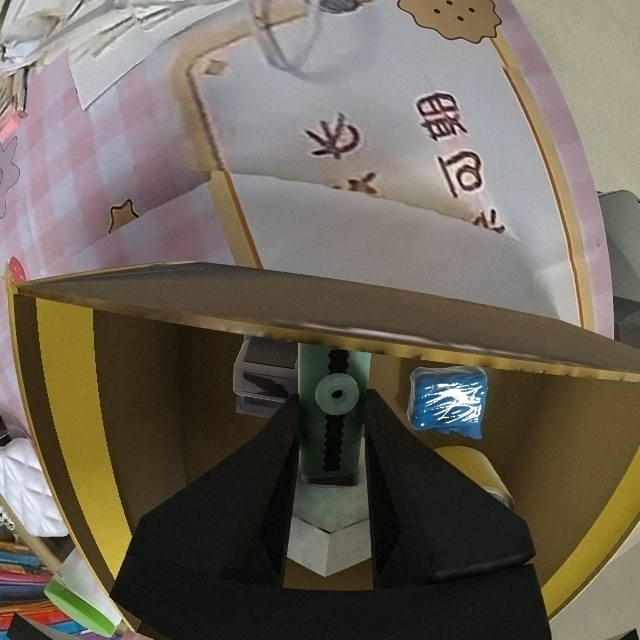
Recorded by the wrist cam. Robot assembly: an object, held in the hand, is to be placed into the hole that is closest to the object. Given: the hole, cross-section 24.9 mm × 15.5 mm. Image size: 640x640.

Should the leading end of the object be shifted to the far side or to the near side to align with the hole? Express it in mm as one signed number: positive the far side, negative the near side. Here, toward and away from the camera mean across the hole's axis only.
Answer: 0
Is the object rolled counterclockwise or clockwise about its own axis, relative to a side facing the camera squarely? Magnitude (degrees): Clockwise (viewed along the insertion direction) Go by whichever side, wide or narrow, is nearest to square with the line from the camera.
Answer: 13° counterclockwise
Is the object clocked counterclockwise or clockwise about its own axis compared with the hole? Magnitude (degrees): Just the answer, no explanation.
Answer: 12° counterclockwise
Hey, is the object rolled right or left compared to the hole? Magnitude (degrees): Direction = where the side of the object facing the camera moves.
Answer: 12° right
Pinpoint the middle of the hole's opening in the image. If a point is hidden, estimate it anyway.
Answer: (331, 474)
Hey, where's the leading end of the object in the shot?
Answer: (327, 470)
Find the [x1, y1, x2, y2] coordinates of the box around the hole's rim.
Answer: [301, 462, 361, 486]
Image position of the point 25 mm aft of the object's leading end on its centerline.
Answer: (330, 420)
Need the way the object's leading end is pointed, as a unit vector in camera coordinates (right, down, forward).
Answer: [-0.04, 0.98, 0.22]
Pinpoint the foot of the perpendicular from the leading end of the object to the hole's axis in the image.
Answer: (331, 470)
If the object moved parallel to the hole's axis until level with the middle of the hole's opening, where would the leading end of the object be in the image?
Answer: (327, 473)
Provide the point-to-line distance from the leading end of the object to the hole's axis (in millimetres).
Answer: 2
